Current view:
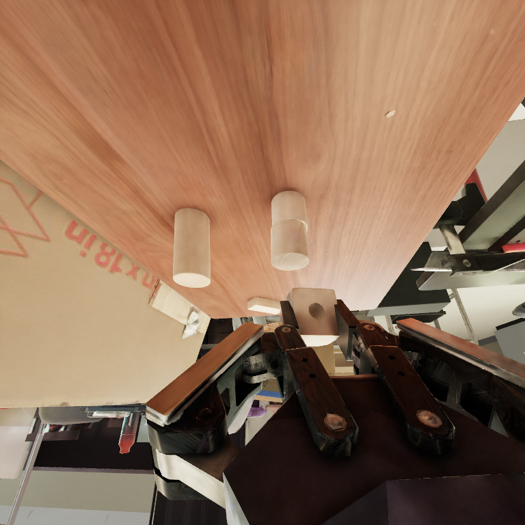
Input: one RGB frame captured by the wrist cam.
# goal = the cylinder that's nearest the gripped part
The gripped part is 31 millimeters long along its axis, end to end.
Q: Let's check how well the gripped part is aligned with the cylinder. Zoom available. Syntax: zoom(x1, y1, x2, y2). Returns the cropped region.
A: zoom(240, 190, 400, 350)
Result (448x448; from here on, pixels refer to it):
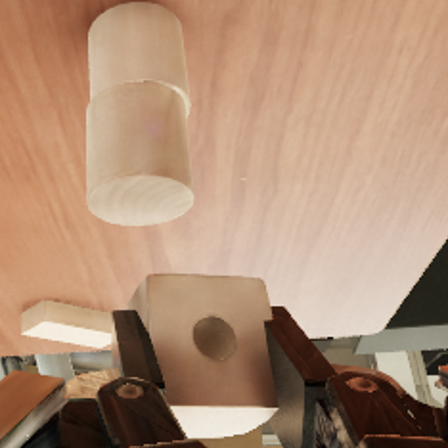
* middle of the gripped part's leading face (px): [187, 298]
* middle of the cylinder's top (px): [140, 203]
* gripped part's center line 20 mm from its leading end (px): [196, 378]
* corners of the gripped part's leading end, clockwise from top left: [144, 271], [266, 276], [223, 321], [117, 317]
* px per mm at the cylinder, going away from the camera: 1.7
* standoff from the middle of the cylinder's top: 28.1 mm
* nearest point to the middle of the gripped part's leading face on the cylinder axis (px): [147, 302]
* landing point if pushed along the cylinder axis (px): [177, 198]

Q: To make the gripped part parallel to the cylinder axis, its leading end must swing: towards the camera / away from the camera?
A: towards

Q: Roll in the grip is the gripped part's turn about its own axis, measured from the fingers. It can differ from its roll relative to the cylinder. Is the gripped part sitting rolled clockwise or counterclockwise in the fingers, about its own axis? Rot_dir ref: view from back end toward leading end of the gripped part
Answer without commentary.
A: clockwise
